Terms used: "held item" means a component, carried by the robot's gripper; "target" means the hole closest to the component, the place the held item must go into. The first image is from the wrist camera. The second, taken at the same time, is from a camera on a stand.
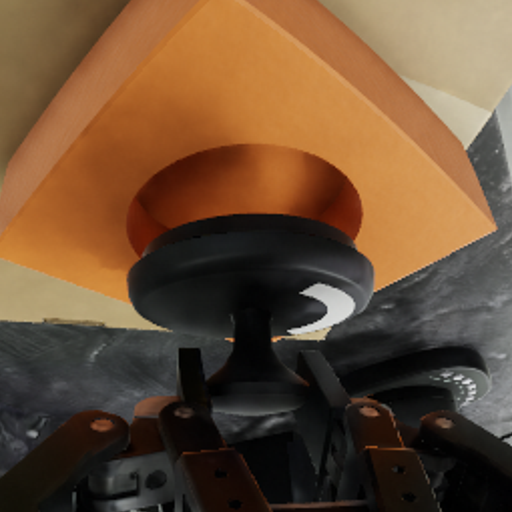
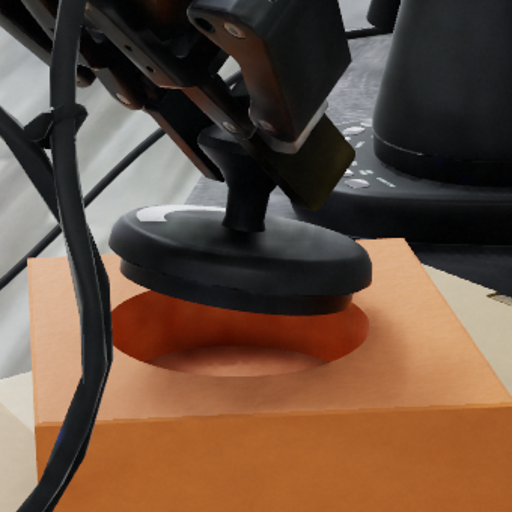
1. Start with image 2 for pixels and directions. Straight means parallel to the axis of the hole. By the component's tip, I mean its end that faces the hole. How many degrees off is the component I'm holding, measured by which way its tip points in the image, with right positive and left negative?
-9°
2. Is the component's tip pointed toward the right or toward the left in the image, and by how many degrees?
Toward the left, 9°
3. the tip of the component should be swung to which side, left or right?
right
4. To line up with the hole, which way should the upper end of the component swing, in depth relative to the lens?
Toward the lens
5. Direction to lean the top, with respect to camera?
Toward the camera.
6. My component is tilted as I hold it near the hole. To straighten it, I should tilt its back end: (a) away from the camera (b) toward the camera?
b
